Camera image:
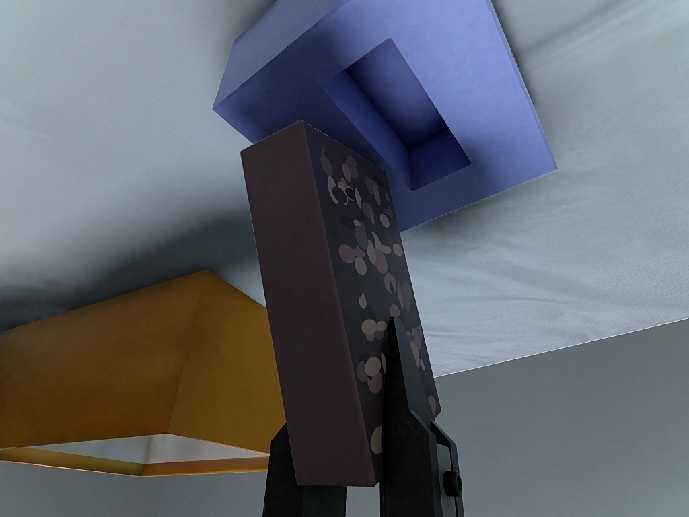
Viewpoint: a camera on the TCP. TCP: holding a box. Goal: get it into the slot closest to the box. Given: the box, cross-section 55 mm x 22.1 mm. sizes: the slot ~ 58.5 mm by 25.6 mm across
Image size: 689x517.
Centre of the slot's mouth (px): (403, 128)
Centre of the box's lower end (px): (322, 161)
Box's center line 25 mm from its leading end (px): (337, 234)
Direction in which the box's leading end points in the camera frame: [-0.20, -0.97, 0.16]
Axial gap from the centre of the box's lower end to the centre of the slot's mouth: 15 mm
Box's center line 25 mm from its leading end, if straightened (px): (318, 221)
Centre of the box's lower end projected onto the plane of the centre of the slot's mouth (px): (324, 131)

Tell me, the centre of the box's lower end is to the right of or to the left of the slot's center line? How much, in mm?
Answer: 27 mm left

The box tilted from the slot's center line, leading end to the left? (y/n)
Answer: Yes

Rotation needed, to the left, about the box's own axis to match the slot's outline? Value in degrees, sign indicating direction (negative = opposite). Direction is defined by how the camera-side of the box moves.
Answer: 5

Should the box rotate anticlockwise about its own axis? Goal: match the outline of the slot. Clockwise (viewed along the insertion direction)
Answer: Yes

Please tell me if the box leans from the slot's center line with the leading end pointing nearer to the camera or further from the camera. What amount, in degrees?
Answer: 25 degrees nearer

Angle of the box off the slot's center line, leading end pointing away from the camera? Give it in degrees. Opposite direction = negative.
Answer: -25
